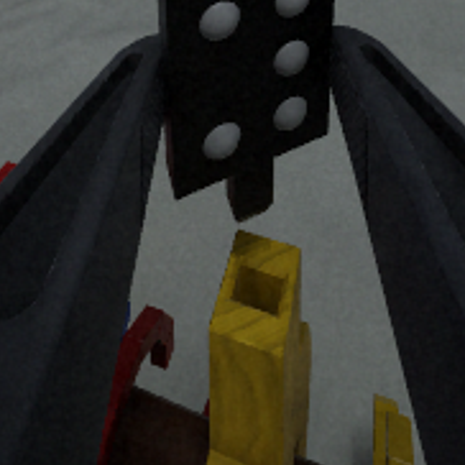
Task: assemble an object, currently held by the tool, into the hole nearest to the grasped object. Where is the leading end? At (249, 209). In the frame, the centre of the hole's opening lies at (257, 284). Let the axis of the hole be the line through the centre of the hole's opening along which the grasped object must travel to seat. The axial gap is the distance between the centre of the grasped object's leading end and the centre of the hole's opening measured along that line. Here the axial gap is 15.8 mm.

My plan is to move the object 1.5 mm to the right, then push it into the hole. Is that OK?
Not yet. Tilt the object's top 8° away from the viewer, pivoting on its leading end. Roll it 38° clockwise, as seen from its top. Then make that move, and push it straight in.
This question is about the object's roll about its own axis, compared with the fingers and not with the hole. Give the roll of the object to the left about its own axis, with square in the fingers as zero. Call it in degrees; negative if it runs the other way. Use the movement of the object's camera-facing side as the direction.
-21
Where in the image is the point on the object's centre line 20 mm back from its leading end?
(249, 126)
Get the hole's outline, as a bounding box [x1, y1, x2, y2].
[227, 257, 286, 314]
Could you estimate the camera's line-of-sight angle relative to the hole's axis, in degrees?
37
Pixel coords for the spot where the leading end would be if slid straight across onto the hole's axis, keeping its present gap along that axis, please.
(257, 211)
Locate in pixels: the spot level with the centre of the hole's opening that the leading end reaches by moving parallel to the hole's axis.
(249, 282)
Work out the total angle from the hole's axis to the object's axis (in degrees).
8
